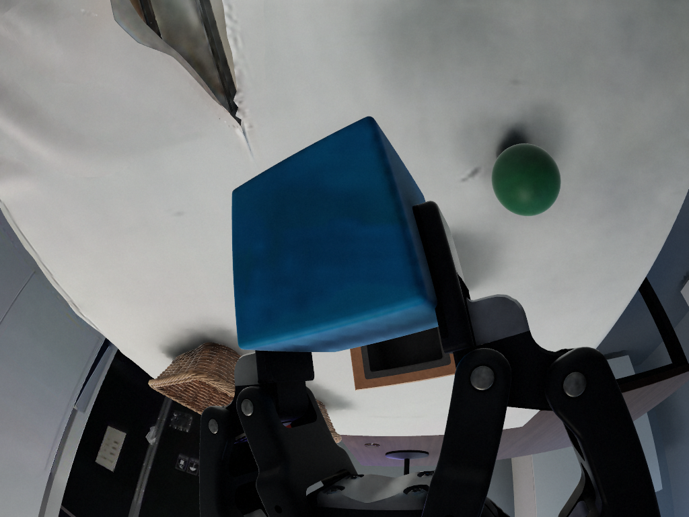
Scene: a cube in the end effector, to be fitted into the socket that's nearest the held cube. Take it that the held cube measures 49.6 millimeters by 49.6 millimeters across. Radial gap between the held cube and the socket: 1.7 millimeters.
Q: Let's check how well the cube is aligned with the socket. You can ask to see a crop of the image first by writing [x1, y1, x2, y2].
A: [240, 117, 640, 517]
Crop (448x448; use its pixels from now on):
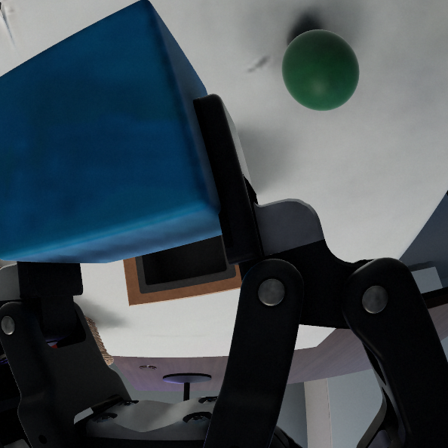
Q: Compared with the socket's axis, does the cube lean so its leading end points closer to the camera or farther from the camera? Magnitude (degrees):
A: Farther, 1.3°
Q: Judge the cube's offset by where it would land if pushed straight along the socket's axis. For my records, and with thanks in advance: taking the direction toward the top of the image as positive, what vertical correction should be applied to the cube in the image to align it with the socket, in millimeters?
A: -21.0 mm
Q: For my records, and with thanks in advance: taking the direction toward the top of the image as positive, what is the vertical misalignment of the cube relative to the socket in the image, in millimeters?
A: +21.0 mm
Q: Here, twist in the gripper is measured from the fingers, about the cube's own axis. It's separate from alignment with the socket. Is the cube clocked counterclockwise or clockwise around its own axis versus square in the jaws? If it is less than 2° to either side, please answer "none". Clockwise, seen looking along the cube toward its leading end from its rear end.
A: none
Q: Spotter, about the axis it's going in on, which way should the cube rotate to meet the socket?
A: Clockwise
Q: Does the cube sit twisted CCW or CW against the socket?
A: It sits twisted 1.9° CCW.
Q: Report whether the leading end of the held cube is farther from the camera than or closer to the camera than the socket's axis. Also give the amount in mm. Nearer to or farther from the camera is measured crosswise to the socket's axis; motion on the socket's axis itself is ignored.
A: Closer, 21.7 mm
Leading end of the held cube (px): (155, 175)
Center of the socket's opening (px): (178, 237)
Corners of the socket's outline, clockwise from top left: (134, 206), (210, 186), (227, 270), (146, 285)
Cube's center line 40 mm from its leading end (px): (91, 139)
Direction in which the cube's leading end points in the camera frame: [0.47, 0.25, 0.84]
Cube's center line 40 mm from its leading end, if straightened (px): (90, 134)
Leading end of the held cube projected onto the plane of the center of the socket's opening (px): (222, 218)
